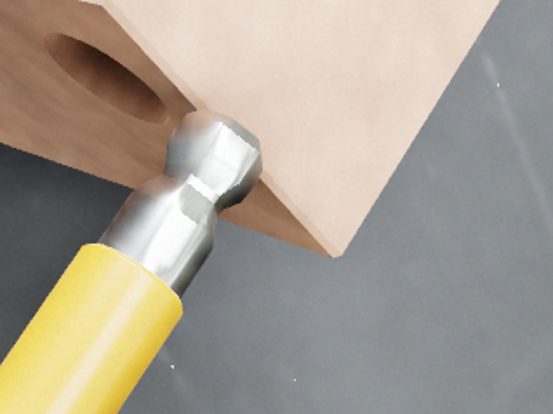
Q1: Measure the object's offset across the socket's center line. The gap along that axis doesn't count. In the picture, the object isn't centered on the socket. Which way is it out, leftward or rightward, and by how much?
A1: Rightward, 9.0 mm

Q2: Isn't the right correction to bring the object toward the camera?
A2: No

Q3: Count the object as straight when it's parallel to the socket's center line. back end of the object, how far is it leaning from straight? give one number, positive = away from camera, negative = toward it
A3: -2°

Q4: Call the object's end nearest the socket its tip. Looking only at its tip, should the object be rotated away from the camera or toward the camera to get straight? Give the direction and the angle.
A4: Toward the camera, 2°

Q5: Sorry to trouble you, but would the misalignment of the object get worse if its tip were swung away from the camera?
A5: Yes
